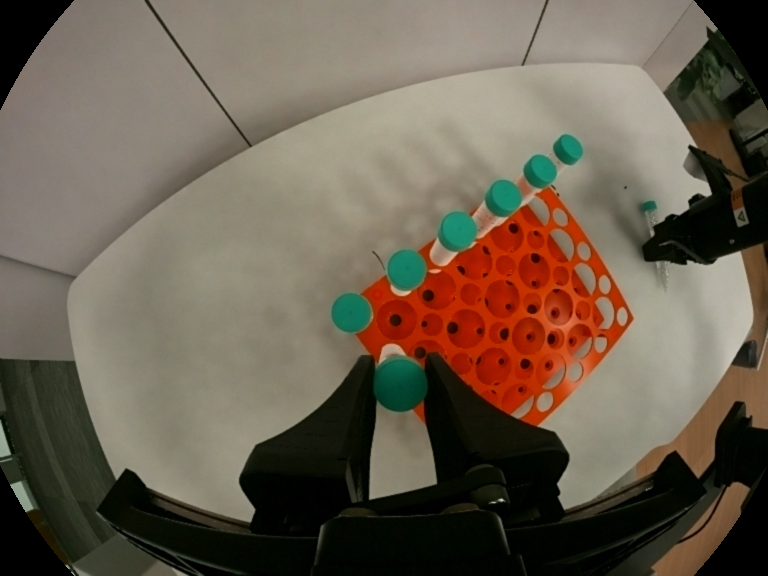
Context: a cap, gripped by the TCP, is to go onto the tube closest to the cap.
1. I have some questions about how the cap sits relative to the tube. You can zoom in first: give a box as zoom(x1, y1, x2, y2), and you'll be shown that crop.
zoom(340, 320, 440, 420)
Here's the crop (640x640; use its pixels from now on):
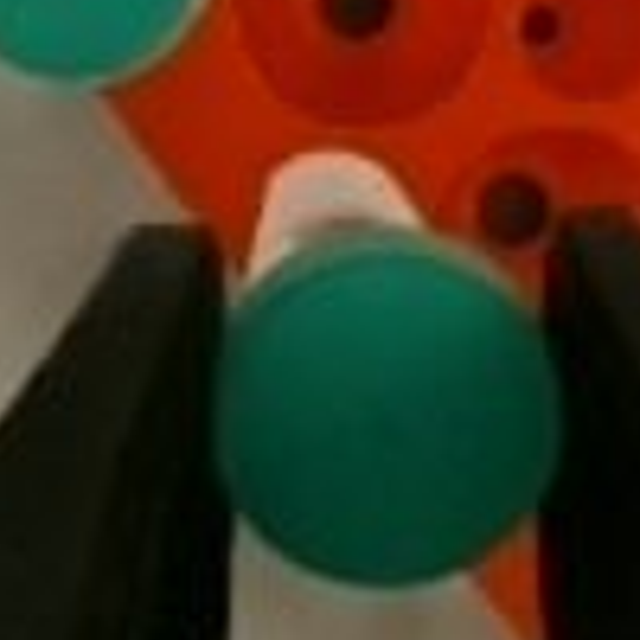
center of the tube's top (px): (349, 311)
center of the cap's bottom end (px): (383, 390)
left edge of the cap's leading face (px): (212, 389)
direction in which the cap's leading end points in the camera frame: [0.03, 0.11, 0.99]
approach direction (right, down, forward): [0.02, 0.12, 0.99]
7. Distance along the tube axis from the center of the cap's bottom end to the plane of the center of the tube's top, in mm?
Can't tell exactly when looking along the axis: roughly 23 to 39 mm. A side view would settle it.
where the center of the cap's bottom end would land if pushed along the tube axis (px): (371, 312)
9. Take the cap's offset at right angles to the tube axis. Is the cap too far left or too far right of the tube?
right
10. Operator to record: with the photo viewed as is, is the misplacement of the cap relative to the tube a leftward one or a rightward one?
Rightward
